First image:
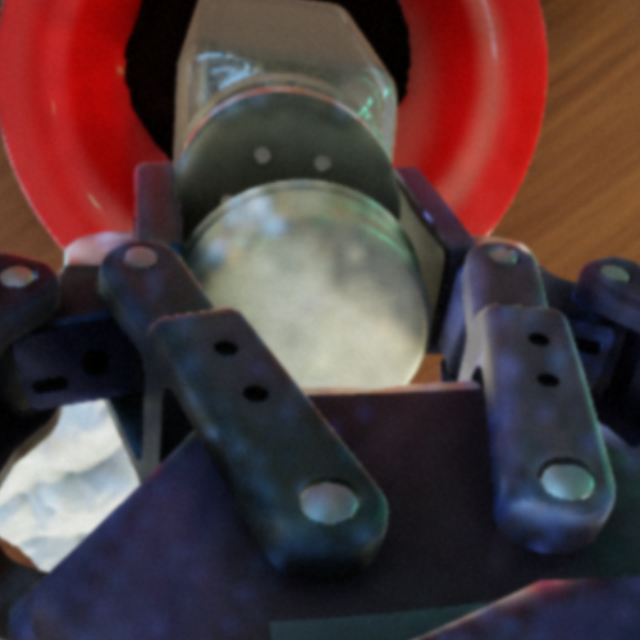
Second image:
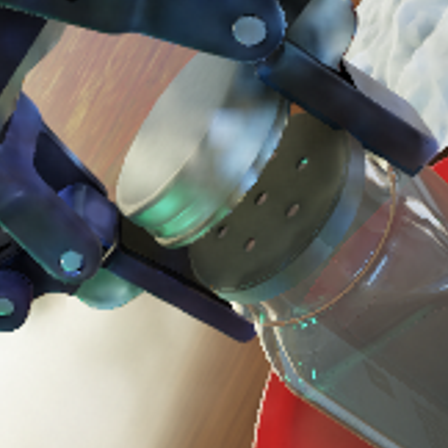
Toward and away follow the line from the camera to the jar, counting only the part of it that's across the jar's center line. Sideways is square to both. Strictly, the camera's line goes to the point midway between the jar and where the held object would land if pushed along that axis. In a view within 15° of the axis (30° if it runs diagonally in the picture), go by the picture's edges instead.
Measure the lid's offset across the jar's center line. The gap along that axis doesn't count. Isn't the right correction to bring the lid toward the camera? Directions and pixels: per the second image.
Yes

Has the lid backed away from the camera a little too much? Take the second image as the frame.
Yes

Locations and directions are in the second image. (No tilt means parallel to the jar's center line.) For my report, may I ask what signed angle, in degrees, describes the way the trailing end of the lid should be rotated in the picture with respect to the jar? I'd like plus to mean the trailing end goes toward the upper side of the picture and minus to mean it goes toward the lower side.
+3.1°

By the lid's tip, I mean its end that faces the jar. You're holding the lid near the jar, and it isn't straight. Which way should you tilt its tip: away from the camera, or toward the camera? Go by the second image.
away

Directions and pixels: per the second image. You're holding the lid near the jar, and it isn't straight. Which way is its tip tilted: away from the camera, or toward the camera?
toward

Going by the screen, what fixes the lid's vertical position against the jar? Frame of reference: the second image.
Bring it lower

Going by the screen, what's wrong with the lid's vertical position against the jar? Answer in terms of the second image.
It's high

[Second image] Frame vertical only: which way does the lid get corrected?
Toward the bottom
